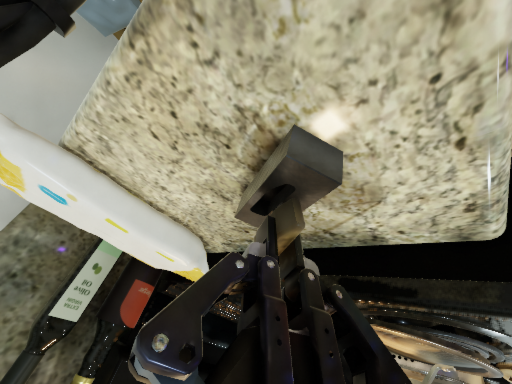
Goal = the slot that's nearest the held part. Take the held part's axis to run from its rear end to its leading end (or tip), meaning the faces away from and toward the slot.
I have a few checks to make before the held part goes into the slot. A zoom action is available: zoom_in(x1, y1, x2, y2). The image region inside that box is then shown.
zoom_in(240, 150, 340, 250)
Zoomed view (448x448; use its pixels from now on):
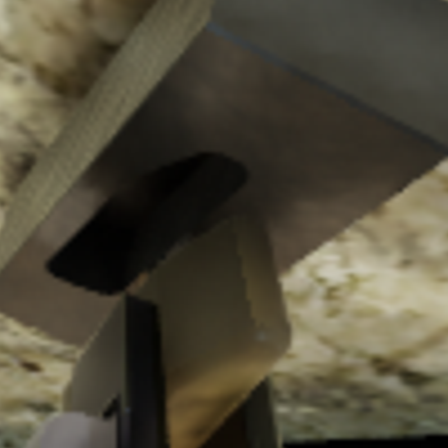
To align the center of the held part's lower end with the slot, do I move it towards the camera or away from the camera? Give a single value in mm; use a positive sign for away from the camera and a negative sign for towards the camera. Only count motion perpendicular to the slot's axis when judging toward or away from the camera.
-8
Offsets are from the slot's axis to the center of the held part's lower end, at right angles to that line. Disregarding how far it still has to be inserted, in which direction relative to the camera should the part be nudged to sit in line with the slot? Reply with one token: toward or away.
toward
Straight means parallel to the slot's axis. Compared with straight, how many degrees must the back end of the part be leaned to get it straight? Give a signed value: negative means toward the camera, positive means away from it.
+17.2°
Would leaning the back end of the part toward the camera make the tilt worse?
Yes
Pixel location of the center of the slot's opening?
(136, 226)
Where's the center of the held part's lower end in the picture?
(157, 311)
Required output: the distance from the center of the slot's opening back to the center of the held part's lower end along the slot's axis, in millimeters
11
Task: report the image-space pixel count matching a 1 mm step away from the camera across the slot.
3.1
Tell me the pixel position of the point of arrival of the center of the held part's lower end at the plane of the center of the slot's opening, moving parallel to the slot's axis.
(169, 260)
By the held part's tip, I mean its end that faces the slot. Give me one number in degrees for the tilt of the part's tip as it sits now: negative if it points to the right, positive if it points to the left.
+11.7°
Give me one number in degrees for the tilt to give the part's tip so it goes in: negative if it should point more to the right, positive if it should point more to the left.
-11.7°
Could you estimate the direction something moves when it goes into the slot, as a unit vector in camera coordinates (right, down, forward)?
[0.25, -0.78, 0.57]
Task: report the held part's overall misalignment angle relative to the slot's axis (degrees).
20.7
